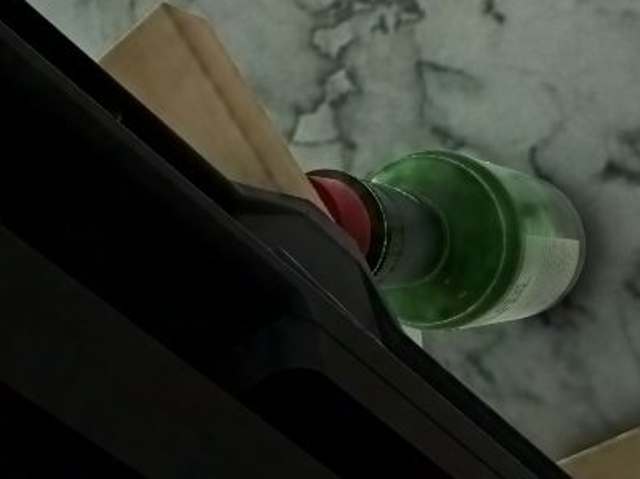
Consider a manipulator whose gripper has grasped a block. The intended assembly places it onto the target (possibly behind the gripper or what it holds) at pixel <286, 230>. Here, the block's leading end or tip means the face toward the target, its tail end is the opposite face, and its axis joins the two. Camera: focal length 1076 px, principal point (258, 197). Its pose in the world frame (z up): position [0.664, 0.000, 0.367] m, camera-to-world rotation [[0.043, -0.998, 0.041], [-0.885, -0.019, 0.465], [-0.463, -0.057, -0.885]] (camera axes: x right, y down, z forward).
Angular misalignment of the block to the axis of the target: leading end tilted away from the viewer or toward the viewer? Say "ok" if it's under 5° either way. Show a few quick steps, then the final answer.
Leading end at (260, 232)
10 mm back along its center line: (232, 231)
If it were straight, that would be at (231, 230)
The difference has a component of 0.6 px toward the viewer
At about 5.42 px/mm, that's 0.6 / 5.42 = 0.1 mm
Its tail end leans asin(0.1 / 10) = 1° that way, so its leading end points away from the viewer
Answer: ok
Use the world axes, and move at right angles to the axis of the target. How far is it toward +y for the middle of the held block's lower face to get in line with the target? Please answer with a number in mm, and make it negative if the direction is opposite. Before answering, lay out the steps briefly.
Move toward the bottom of the picture ≈ -0.7 mm, along [-1.00, 0.02, 0.00]
Move away from the viewer ≈ 7.8 mm, along [0.02, 1.00, 0.00]
y: -0.7 × 0.02 + 7.8 × 1.0 = 7.8 mm
Answer: +7.8
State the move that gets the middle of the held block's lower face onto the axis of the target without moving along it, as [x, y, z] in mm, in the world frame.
[0.8, 7.8, 0.0]
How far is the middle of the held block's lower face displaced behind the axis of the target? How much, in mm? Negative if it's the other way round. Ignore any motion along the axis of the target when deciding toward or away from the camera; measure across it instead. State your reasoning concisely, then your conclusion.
Leading end at (260, 232), target at (286, 230)
Gap along the axis ≈ 26.0 mm
Pushed straight on, it lands at (323, 236)
Its miss has a component of 36.6 px toward the viewer
Scale that way ≈ 4.71 px/mm
Offset = 36.6 / 4.71 = 7.8 mm
Answer: -7.8
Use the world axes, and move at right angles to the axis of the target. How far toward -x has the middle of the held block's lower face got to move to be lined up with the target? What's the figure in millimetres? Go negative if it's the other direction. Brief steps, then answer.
Move toward the bottom of the picture ≈ -0.7 mm, along [-1.00, 0.02, 0.00]
Move away from the viewer ≈ 7.8 mm, along [0.02, 1.00, 0.00]
x: -0.7 × -1.0 + 7.8 × 0.02 = 0.9 mm
Answer: -0.9
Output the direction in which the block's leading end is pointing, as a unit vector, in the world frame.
[0.01, 0.01, -1.00]
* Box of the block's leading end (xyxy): [108, 17, 440, 464]
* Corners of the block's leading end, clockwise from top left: (108, 103), (206, 17), (440, 384), (318, 464)
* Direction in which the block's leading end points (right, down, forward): [0.45, 0.05, 0.89]
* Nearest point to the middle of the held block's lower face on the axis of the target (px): (220, 226)
